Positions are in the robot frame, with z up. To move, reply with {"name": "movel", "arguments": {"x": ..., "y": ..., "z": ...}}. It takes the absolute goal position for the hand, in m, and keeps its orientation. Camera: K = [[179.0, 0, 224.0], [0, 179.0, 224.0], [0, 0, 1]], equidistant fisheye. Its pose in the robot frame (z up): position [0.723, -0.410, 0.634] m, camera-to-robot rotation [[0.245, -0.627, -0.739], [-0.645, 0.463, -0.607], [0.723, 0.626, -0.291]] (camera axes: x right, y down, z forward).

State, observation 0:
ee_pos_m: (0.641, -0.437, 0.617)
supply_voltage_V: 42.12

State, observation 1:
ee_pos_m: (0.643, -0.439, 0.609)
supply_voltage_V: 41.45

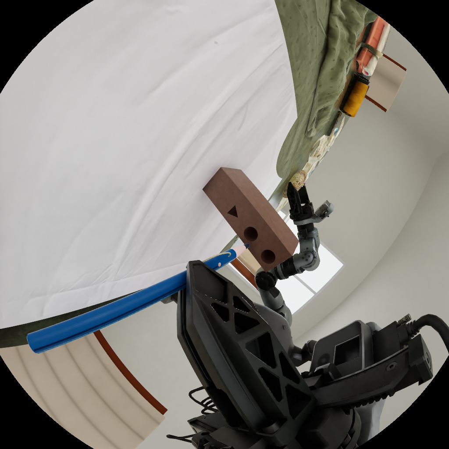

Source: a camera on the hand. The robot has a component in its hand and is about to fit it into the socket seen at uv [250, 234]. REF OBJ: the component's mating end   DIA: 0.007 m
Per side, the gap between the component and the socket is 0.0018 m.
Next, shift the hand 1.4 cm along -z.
{"name": "movel", "arguments": {"x": 0.643, "y": -0.439, "z": 0.595}}

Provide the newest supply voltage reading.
41.45 V

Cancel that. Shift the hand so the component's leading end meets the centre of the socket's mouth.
{"name": "movel", "arguments": {"x": 0.649, "y": -0.442, "z": 0.605}}

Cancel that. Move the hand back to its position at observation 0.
{"name": "movel", "arguments": {"x": 0.641, "y": -0.437, "z": 0.617}}
